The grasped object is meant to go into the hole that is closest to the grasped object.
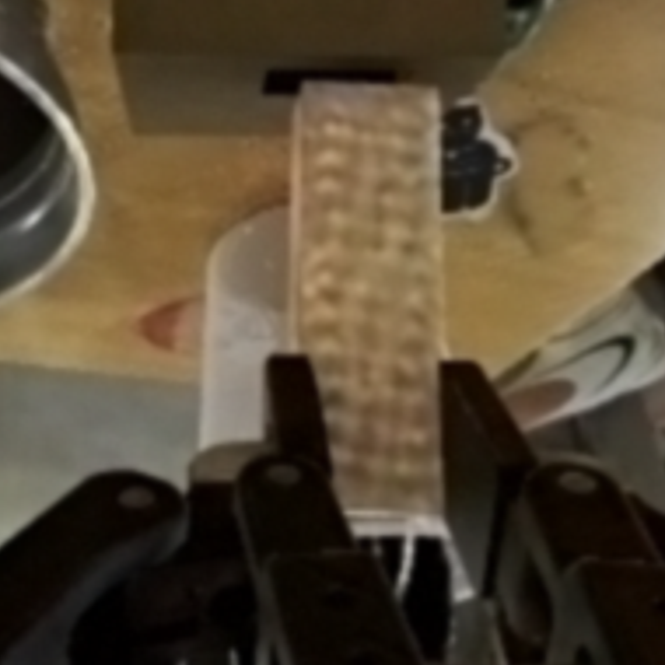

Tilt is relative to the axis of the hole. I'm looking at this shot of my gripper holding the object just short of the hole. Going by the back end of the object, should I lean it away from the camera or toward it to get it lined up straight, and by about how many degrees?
Away from the camera, 10.2°

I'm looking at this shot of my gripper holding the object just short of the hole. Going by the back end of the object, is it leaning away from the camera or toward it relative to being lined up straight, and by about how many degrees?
Toward the camera, 10.2°

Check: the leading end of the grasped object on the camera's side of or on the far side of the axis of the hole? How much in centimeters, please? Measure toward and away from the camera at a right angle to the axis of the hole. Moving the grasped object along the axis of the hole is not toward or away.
Unclear from this view: probably between 1.0 cm to the camera's side and 0.0 cm. A closer look or another angle would help.

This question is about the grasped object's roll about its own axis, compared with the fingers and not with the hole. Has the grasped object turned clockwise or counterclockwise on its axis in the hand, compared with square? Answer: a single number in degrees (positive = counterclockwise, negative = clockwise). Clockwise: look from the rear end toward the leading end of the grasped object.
-1.1

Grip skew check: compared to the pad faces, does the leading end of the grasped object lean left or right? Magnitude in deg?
Right, 0.6°

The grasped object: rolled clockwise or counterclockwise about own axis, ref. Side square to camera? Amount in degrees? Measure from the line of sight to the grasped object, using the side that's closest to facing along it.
Clockwise, 11.2°

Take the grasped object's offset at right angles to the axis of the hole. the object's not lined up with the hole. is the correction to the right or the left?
to the left

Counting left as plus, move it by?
5 mm

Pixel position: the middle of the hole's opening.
(335, 83)

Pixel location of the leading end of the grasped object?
(362, 100)

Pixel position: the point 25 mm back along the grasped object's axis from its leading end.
(363, 229)

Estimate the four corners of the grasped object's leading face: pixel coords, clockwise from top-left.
(302, 78), (439, 85), (418, 120), (291, 114)

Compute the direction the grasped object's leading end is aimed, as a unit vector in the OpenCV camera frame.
[0.04, -0.97, 0.22]

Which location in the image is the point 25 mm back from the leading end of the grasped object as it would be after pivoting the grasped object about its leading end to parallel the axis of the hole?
(362, 235)

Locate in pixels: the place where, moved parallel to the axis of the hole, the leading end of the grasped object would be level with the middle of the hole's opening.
(362, 78)

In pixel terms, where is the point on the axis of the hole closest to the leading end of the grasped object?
(335, 105)
